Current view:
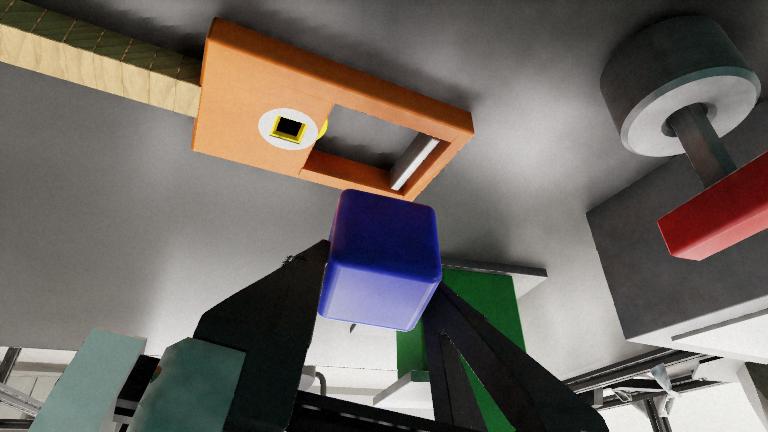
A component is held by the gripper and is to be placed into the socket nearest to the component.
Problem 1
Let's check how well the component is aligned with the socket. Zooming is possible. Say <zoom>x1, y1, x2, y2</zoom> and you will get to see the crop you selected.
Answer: <zoom>170, 10, 560, 400</zoom>
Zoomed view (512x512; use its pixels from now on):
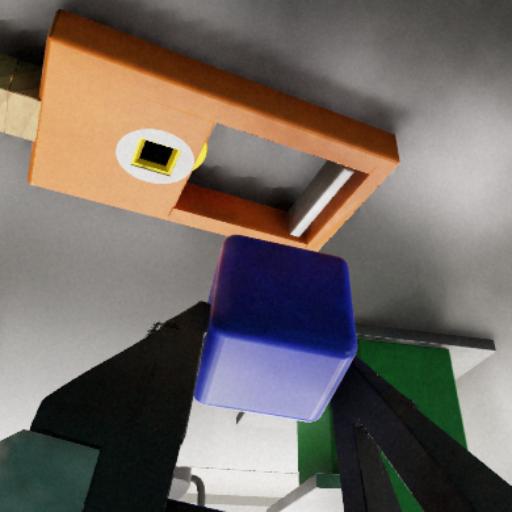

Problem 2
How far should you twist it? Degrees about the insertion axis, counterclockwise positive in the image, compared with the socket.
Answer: -10
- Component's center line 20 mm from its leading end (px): (273, 328)
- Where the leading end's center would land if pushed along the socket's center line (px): (273, 211)
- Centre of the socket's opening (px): (267, 191)
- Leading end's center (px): (274, 283)

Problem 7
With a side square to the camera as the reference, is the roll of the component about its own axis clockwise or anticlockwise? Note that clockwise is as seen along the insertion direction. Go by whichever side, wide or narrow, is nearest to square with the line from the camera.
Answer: Clockwise
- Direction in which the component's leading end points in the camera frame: [0.01, -0.67, 0.74]

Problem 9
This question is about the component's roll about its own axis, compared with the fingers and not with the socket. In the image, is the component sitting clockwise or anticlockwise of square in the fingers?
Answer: anticlockwise

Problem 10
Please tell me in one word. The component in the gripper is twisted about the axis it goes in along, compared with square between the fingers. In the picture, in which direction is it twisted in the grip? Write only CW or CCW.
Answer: CCW

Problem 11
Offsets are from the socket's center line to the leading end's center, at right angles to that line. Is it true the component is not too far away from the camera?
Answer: No

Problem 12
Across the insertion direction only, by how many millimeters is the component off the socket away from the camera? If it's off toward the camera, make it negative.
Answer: +11.1 mm

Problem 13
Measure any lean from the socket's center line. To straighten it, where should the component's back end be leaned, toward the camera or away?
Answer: It should be leaned away from the camera.
